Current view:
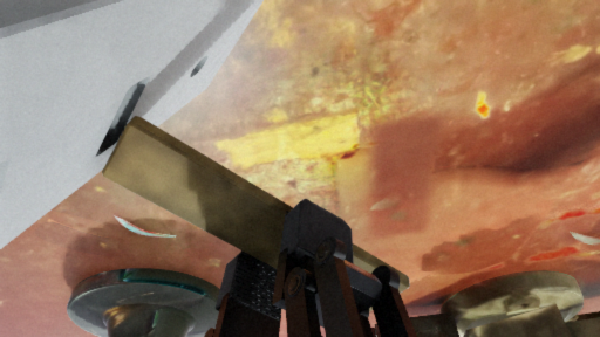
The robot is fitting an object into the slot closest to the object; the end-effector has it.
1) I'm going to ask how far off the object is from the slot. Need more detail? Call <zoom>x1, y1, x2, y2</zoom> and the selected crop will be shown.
<zoom>0, 17, 320, 337</zoom>
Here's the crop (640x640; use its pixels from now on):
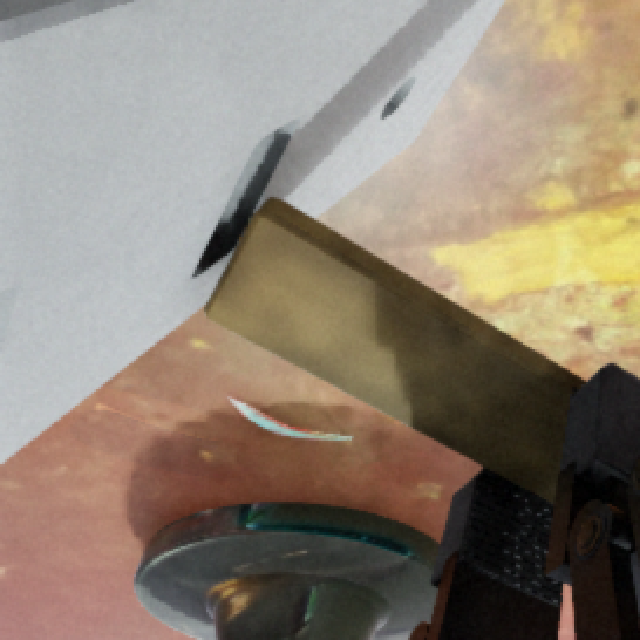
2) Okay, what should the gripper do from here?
Swing the object's tail end 8 degrees toward the bottom of the picture and 8 degrees to the near side, pivoting on its leading end. Roll it 3 degrees counterclockwise, as seen from its tail end. Move the object 6.3 mm toward the top of the picture and 3.9 mm to the near side. Then push it straight in.
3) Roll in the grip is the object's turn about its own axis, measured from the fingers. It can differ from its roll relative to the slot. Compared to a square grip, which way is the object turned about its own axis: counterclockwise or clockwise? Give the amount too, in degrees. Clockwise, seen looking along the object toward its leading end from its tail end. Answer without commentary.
2 degrees clockwise
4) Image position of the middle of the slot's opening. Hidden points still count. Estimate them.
(243, 201)
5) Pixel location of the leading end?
(233, 256)
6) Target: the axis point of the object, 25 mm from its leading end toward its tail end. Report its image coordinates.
(399, 349)
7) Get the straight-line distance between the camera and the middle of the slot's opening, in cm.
11.7 cm
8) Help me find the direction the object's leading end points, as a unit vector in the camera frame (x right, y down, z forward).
[-0.81, -0.51, -0.30]
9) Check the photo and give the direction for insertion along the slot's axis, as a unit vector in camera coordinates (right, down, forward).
[-0.77, -0.63, -0.13]
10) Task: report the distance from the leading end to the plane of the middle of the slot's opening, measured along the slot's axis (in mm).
2.7
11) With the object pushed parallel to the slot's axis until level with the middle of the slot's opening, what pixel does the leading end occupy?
(216, 243)
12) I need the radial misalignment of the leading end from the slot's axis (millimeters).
7.4
